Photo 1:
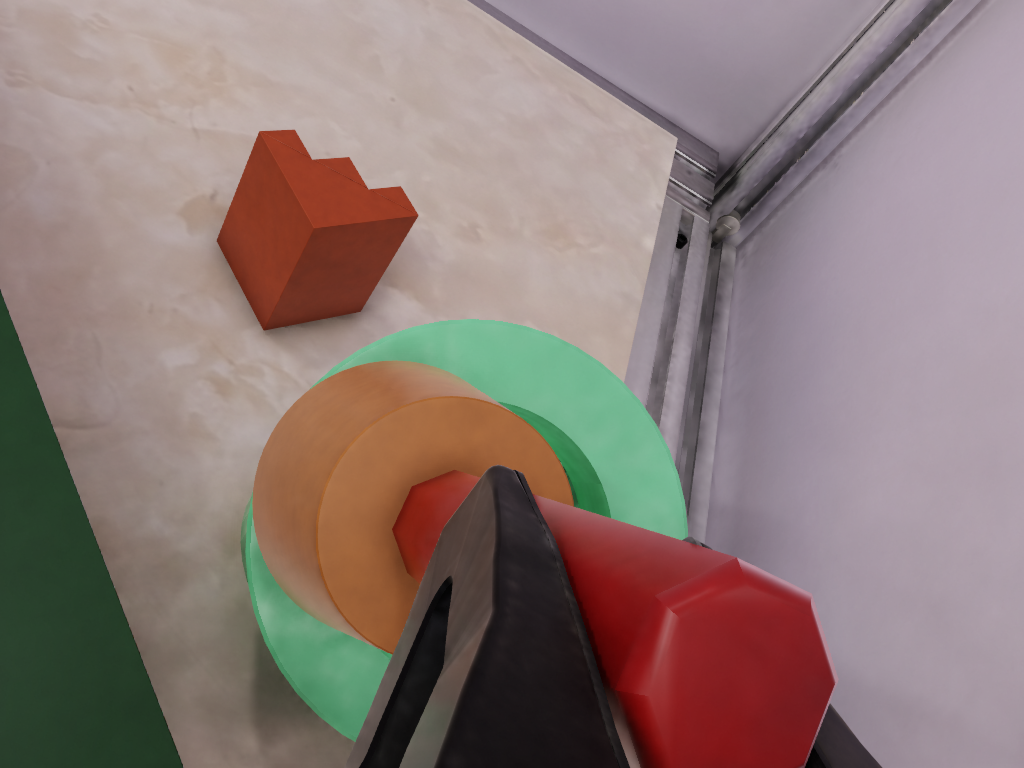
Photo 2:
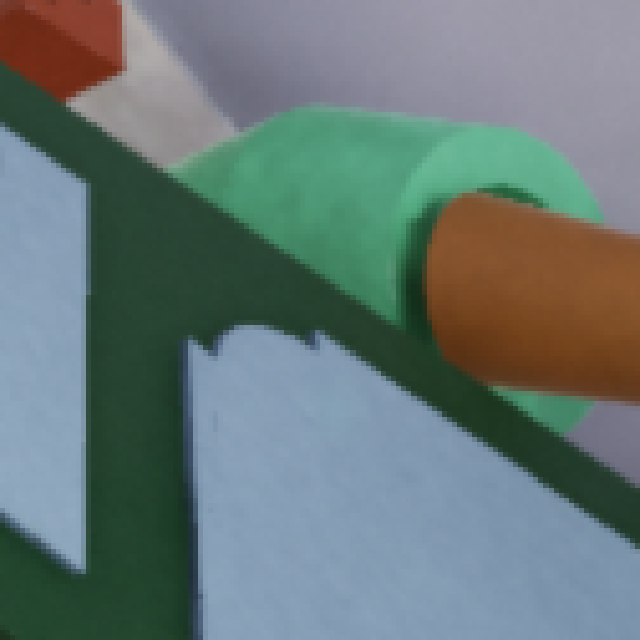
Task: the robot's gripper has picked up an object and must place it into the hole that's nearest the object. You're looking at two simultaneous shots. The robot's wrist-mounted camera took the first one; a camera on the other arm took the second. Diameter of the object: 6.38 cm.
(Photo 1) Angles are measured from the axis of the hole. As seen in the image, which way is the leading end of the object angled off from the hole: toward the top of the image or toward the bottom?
top

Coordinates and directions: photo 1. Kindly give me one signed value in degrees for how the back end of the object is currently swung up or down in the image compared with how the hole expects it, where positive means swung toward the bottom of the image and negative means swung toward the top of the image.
+4°

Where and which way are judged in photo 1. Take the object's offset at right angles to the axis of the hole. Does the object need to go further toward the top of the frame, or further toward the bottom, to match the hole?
Further toward the bottom

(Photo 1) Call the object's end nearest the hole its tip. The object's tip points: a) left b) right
a

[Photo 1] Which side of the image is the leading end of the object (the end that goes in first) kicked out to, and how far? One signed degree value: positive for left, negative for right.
7°

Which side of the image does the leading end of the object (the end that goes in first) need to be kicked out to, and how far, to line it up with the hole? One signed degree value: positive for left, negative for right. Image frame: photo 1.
-7°

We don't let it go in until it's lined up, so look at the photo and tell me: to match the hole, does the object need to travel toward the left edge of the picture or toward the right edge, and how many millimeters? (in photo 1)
Toward the right edge, 20 mm
